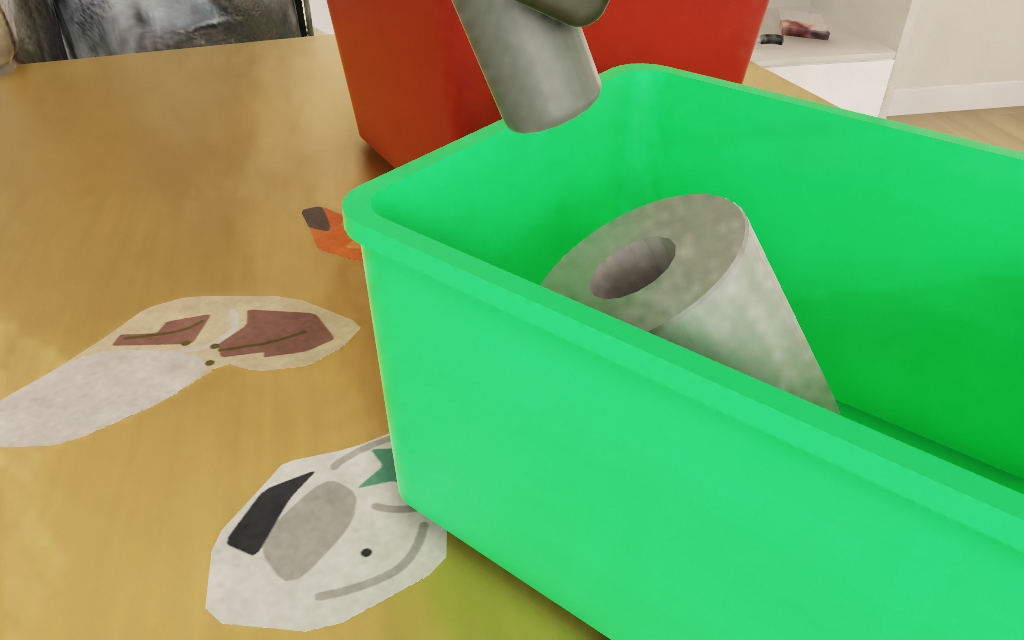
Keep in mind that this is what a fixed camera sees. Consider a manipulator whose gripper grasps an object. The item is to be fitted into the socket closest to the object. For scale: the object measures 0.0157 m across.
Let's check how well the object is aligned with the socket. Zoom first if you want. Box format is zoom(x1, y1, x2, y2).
zoom(380, 0, 790, 410)
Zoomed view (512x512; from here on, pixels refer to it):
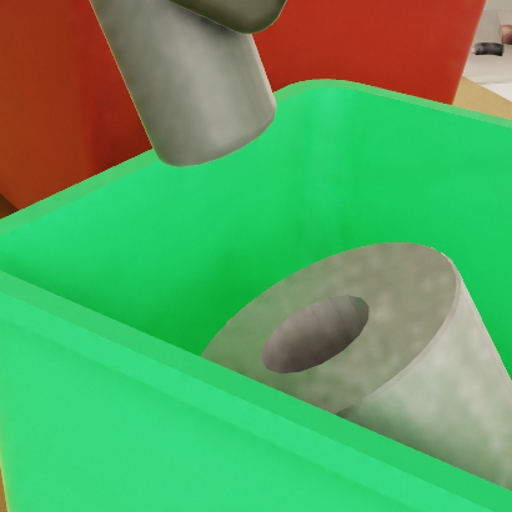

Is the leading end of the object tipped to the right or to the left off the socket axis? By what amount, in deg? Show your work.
Leading end at [220, 141]
10 mm back along its center line: [189, 64]
If it were straight, that would be at [179, 70]
The difference has a component of 12.1 px to the right
At about 8.55 px/mm, that's 12.1 / 8.55 = 1.4 mm
Its back end leans asin(1.4 / 10) = 8° that way, so its leading end points to the left
=> 8 deg left

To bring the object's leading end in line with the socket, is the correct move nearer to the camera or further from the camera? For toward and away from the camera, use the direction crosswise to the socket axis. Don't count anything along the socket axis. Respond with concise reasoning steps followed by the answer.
Leading end at [220, 141], socket at [314, 333]
Gap along the axis ≈ 32.0 mm
Pushed straight in, it lands at [332, 336]
Its miss has a component of 12.1 px nearer to the camera
Scale that way ≈ 3.48 px/mm
Offset = 12.1 / 3.48 = 3.5 mm
=> Further

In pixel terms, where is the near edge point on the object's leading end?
[230, 158]

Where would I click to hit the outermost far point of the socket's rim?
[300, 309]

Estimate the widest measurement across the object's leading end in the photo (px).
129

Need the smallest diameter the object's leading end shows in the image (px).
38

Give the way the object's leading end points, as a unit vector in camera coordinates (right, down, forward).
[0.39, 0.79, 0.48]

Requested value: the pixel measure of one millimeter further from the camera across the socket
3.4
